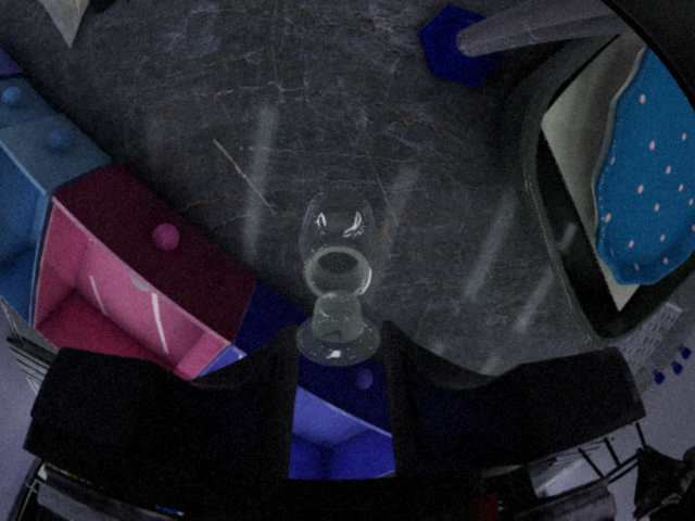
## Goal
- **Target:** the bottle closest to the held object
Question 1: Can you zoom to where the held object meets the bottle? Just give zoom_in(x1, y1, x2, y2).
zoom_in(260, 200, 410, 350)
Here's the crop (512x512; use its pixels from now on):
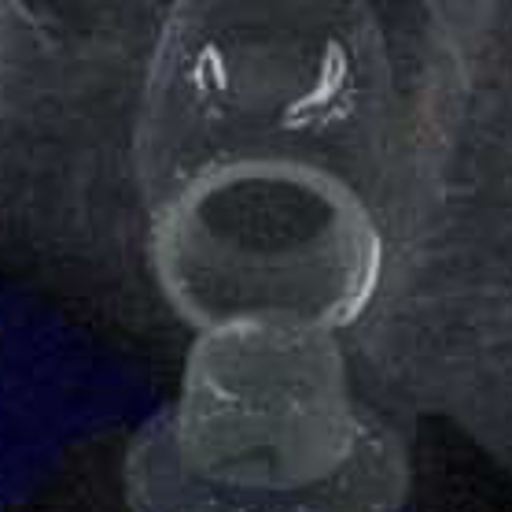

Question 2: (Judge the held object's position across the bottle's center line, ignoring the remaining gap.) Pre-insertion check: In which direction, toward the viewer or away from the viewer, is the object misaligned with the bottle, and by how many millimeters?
Away from the viewer, 15.5 mm

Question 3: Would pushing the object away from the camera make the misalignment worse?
Yes
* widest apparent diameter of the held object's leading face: 153 px
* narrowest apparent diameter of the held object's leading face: 106 px
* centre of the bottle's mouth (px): (265, 257)
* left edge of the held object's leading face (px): (188, 362)
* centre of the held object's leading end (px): (265, 363)

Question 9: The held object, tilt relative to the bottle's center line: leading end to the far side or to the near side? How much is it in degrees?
near side, 9 deg
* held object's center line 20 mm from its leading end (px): (266, 471)
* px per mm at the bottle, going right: 7.0
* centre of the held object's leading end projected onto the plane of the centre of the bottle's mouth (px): (265, 346)
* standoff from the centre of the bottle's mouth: 4.2 mm
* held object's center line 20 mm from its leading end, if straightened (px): (263, 455)
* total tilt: 10 deg
